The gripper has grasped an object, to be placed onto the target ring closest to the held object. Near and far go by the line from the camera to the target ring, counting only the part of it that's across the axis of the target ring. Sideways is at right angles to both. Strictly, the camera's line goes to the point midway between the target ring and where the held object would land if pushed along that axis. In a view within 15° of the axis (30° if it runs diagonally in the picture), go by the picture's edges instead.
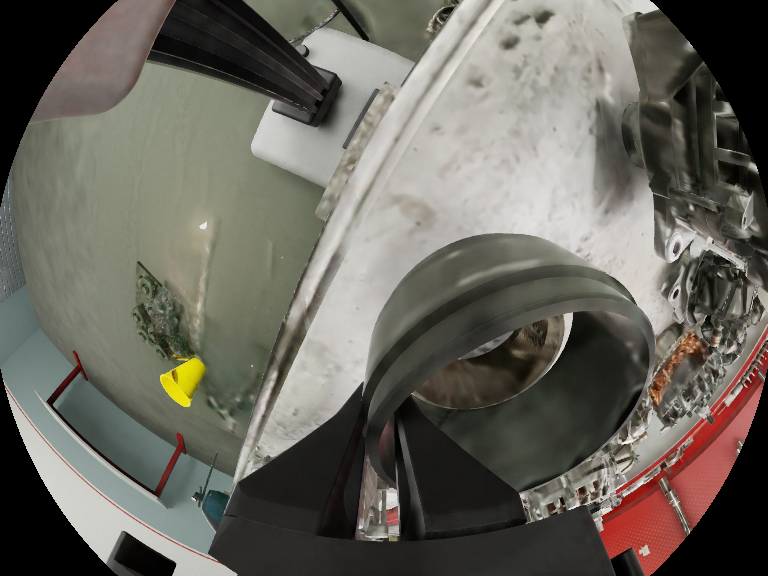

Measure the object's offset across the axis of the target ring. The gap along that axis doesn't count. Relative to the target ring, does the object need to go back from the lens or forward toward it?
Back from the lens, 26 mm.
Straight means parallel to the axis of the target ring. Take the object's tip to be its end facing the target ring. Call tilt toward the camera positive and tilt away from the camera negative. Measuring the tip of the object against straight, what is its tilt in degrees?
-3.8°
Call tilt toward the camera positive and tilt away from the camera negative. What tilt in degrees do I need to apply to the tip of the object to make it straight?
+3.8°
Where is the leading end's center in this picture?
(487, 342)
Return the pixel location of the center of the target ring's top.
(487, 358)
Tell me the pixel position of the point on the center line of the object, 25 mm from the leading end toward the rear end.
(501, 373)
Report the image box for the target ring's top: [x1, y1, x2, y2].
[397, 276, 565, 411]
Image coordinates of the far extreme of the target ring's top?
(505, 403)
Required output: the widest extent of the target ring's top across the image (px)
175
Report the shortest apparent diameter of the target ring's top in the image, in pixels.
125
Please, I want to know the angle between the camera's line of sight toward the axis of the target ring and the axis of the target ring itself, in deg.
46.7
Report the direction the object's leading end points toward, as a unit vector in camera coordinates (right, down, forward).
[0.04, -0.40, 0.91]
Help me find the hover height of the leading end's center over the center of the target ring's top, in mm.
14
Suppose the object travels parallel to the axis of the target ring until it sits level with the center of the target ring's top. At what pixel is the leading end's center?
(480, 326)
